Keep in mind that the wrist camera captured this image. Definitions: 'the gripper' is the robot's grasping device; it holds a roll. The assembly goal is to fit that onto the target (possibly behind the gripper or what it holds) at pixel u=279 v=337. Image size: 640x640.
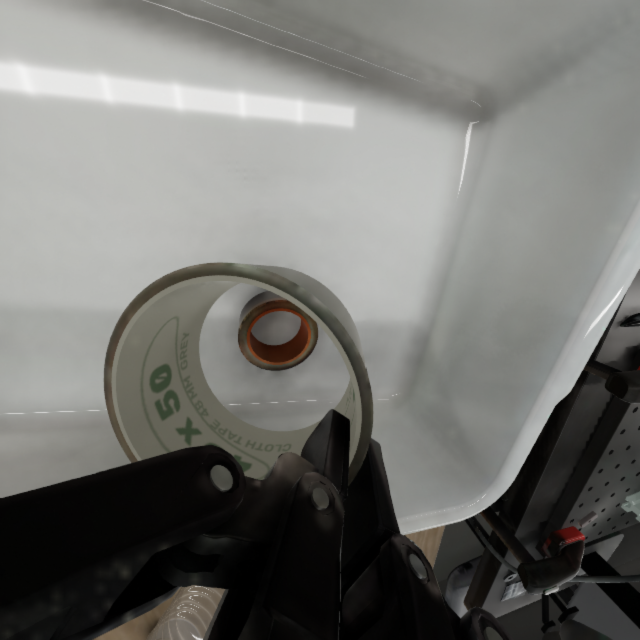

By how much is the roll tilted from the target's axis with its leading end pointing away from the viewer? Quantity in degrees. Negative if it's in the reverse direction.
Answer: 15
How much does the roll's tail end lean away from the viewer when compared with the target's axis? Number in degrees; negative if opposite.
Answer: -15
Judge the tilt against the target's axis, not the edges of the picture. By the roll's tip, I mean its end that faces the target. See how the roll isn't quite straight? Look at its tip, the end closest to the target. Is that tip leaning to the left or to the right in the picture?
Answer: Right
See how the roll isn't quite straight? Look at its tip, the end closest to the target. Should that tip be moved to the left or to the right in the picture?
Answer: Left
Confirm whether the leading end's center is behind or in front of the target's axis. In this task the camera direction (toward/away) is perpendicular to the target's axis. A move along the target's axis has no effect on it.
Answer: In front
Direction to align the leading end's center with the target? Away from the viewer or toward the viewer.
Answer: Away
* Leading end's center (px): [273, 358]
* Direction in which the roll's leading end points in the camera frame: [0.09, -0.18, 0.98]
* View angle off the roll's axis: 24°
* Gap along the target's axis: 31.5 mm
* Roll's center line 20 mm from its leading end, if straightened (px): [278, 382]
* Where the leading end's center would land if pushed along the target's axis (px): [268, 332]
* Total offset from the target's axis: 7.5 mm
